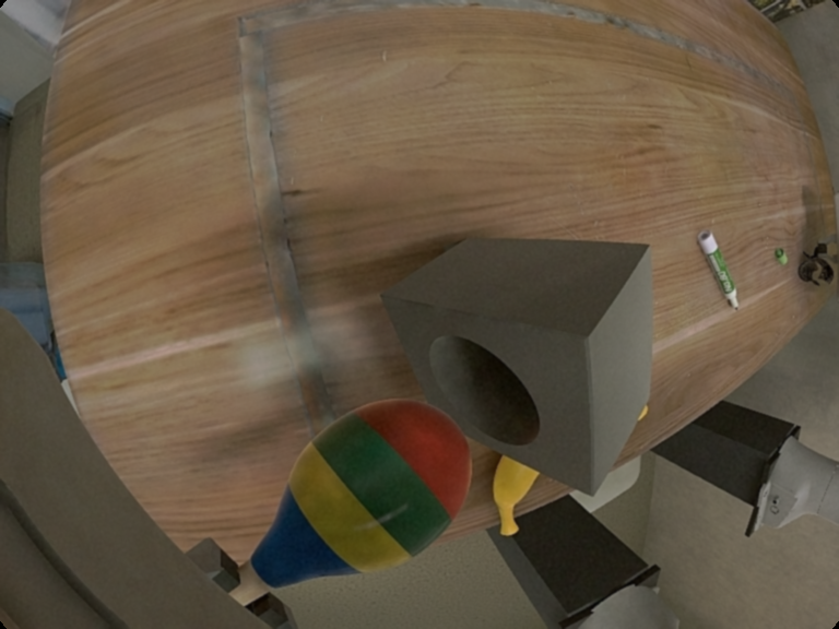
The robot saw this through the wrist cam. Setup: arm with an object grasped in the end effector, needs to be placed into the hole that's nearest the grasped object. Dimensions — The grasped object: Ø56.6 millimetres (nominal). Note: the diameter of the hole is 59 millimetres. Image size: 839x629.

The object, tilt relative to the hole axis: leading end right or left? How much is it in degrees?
1° right
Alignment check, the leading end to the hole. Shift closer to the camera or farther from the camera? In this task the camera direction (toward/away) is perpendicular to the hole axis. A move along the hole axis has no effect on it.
Farther
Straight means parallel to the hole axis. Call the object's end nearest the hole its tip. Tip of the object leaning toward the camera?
Yes
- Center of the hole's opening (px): (480, 394)
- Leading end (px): (452, 422)
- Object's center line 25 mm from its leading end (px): (403, 465)
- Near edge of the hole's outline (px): (507, 366)
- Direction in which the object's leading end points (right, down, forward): [0.73, -0.55, 0.40]
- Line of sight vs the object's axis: 74°
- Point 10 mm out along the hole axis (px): (464, 410)
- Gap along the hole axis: 0.0189 m
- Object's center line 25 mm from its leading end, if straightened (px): (404, 465)
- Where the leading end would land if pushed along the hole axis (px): (483, 391)
